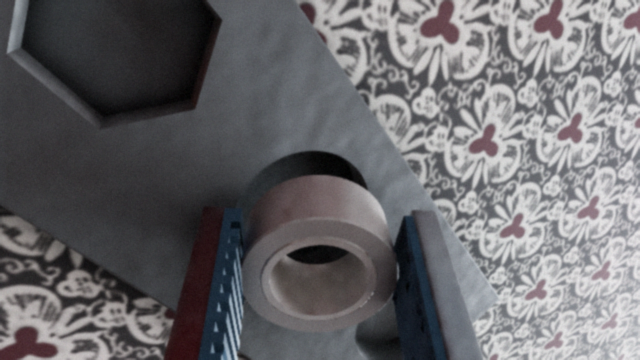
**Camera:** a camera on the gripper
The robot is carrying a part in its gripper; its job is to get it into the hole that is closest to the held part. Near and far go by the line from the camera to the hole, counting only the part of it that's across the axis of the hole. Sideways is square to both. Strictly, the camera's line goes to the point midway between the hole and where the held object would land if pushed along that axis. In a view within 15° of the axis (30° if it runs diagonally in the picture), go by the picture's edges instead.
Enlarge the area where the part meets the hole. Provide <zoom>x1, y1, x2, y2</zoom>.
<zoom>190, 90, 460, 360</zoom>
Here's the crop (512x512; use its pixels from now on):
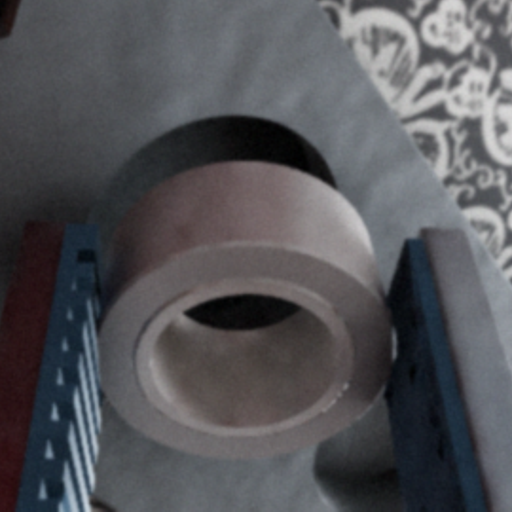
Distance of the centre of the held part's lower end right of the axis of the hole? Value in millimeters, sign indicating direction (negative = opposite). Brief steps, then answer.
Leading end at (240, 271), hole at (218, 244)
Gap along the axis ≈ 8.5 mm
Pushed straight in, it lands at (221, 244)
Its miss has a component of 3.0 px right
Scale that way ≈ 6.32 px/mm
Offset = 3.0 / 6.32 = 0.5 mm
Answer: +0.5
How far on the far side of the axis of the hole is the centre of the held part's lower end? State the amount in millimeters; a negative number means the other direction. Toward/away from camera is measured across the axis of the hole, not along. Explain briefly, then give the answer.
Leading end at (240, 271), hole at (218, 244)
Gap along the axis ≈ 8.5 mm
Pushed straight in, it lands at (221, 244)
Its miss has a component of 1.8 px away from the camera
Scale that way ≈ 5.16 px/mm
Offset = 1.8 / 5.16 = 0.3 mm
Answer: +0.3
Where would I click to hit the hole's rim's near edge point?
(146, 143)
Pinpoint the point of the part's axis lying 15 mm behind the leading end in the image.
(244, 344)
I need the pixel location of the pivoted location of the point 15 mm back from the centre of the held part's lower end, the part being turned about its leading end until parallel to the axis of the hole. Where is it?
(280, 327)
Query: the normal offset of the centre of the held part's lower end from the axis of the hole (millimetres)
0.6 mm
